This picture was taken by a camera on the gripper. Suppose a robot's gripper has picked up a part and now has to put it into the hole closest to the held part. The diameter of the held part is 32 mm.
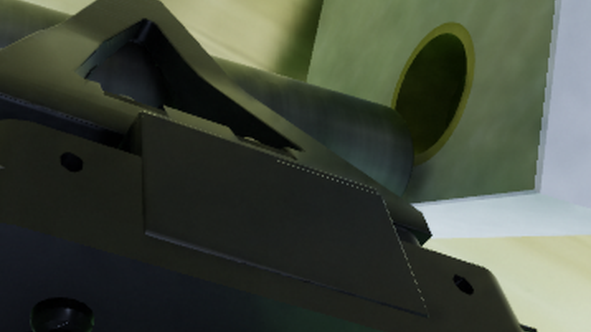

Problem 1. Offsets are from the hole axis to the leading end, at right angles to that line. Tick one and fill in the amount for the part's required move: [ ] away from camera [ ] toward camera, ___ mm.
Toward camera, 5.7 mm

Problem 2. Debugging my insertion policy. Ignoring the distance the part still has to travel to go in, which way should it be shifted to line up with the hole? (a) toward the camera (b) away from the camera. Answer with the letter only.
a

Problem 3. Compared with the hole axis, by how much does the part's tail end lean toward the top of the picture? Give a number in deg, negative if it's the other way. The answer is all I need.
-1

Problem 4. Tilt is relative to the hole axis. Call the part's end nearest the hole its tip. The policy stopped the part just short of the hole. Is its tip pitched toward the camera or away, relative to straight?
Its tip is pitched away from the camera.

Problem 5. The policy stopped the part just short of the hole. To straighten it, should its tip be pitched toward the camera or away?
Its tip should be pitched toward the camera.

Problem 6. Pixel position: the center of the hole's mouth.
(427, 93)

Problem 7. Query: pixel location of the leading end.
(369, 163)

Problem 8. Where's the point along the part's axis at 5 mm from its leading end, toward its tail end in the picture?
(354, 159)

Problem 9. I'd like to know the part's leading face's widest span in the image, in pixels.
120

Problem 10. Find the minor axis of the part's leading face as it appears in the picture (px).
84

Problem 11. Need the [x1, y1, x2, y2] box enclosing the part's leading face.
[329, 104, 415, 222]

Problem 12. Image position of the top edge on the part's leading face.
(386, 105)

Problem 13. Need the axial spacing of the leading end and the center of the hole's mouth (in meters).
0.0063

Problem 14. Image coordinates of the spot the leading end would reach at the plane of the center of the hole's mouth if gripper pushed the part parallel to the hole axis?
(391, 169)

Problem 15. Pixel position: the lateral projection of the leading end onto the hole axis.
(404, 86)
